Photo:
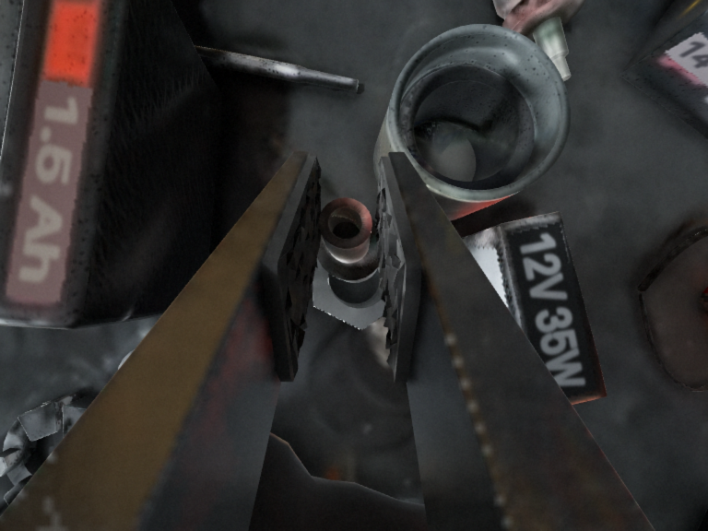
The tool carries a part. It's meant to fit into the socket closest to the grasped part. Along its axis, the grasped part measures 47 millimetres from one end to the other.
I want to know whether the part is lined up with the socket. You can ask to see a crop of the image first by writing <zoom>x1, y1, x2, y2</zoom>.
<zoom>270, 190, 420, 340</zoom>
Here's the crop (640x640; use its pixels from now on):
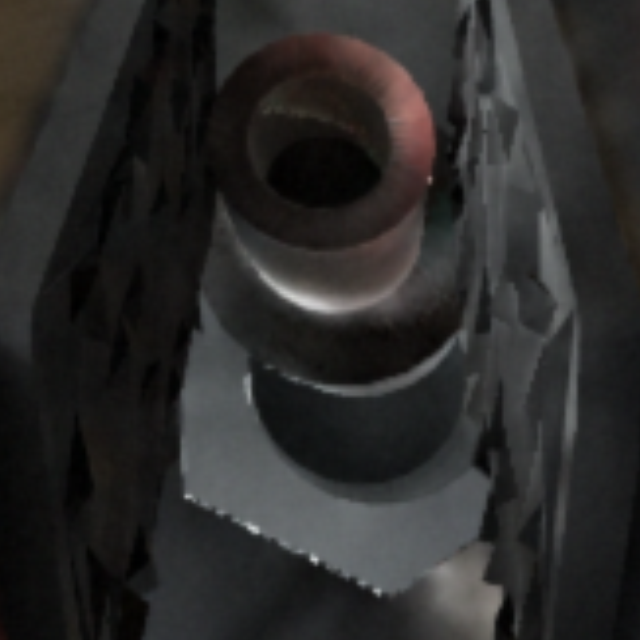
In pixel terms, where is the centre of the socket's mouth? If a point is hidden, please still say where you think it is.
(377, 369)
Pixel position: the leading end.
(358, 285)
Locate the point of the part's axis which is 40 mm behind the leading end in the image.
(327, 175)
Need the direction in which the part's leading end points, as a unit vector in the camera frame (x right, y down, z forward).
[0.05, 0.14, 0.99]
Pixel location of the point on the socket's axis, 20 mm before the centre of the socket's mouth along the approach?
(396, 365)
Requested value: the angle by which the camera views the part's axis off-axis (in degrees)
10°
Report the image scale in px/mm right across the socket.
11.2
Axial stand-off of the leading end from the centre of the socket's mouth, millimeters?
Can't tell exactly when looking along the axis: probably 0 to 13 mm. A look from the side would help.
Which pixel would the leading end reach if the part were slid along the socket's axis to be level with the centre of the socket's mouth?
(356, 287)
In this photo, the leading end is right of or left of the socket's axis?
Left
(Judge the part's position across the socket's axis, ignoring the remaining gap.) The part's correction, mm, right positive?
1.9 mm
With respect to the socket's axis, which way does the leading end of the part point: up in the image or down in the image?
Down
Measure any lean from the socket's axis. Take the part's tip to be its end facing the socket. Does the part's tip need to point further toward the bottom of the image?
No
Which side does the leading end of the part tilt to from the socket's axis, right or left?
Right
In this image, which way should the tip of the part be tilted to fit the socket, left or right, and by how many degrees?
Left, 6 degrees
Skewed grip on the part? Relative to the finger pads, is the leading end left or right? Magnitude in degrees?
Right, 3°
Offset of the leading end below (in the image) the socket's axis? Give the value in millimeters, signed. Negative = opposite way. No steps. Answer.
-7.3
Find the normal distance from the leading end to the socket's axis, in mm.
7.5 mm
